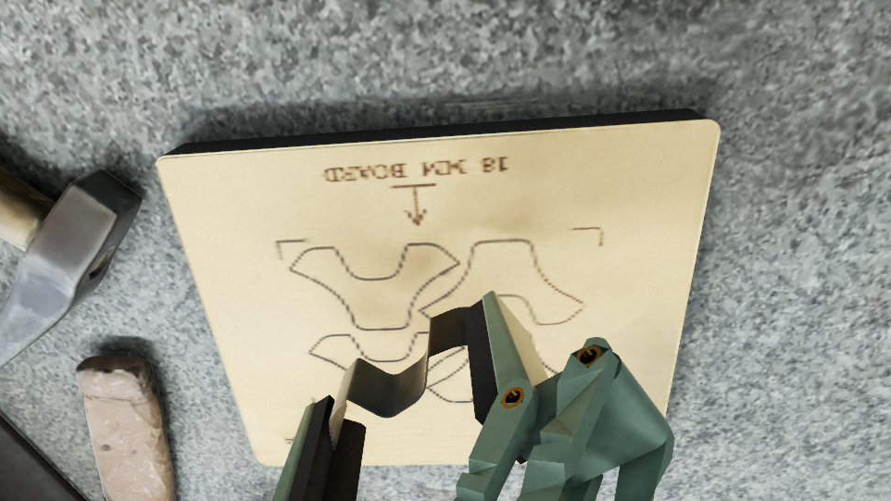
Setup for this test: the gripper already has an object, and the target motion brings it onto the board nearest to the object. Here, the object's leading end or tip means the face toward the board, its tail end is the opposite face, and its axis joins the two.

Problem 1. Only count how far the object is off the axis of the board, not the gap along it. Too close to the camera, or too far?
Too close.
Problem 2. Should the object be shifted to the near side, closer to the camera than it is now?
No
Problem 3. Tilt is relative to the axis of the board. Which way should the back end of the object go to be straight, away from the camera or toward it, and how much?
Away from the camera, 3 degrees.
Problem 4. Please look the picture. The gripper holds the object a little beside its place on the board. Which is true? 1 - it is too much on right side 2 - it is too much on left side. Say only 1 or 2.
2
